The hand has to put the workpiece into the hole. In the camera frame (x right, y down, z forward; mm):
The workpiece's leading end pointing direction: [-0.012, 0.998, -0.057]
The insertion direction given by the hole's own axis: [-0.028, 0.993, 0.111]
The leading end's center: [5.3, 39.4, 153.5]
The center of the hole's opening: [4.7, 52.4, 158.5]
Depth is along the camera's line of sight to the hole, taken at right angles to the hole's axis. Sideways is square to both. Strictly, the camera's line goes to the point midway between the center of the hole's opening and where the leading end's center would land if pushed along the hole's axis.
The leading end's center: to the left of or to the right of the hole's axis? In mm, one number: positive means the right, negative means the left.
0.4
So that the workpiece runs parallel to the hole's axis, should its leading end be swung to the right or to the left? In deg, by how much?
1° left
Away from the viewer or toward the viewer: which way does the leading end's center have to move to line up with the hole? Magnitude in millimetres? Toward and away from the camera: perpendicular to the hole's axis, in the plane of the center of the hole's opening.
3.5 mm away
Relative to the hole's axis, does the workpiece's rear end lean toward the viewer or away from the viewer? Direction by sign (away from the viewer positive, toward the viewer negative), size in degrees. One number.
10
